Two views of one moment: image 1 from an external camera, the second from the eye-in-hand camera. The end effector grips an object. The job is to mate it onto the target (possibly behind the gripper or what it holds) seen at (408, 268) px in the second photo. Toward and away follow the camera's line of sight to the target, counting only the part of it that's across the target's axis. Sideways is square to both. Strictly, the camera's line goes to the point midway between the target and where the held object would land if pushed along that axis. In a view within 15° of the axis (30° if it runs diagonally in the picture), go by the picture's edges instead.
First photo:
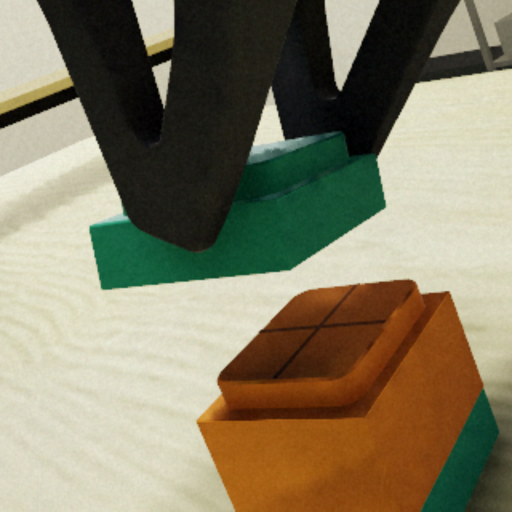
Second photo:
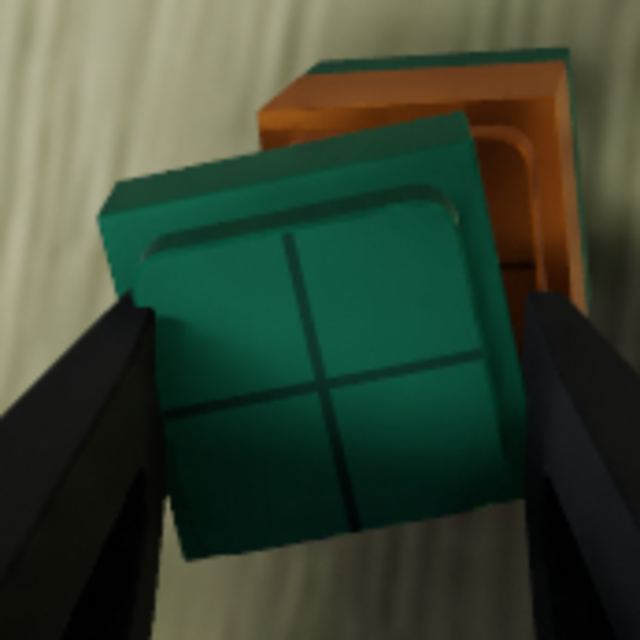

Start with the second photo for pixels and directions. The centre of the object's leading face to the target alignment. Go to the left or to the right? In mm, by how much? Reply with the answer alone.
4.7 mm right

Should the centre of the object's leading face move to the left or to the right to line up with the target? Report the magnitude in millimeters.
4.7 mm right

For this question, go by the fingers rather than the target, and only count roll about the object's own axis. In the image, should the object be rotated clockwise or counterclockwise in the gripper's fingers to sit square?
clockwise

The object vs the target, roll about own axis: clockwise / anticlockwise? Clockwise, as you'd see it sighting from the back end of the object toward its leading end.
Anticlockwise

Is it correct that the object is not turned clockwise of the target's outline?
Yes

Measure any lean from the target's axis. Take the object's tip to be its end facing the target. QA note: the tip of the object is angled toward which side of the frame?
Left

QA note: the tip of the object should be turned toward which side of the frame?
Right
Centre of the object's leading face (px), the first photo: (255, 245)
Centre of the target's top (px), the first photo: (319, 326)
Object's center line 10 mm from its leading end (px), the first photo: (242, 182)
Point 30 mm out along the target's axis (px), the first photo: (252, 159)
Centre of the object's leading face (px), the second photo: (326, 312)
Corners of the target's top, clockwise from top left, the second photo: (267, 144), (530, 133), (552, 395), (294, 393)
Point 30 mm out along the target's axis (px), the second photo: (345, 394)
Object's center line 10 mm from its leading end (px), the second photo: (324, 361)
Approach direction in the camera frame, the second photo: [0.23, -0.13, 0.96]
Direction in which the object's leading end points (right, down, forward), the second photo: [0.03, -0.16, 0.99]
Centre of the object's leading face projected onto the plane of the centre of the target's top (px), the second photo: (365, 249)
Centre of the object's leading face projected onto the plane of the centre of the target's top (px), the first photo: (294, 343)
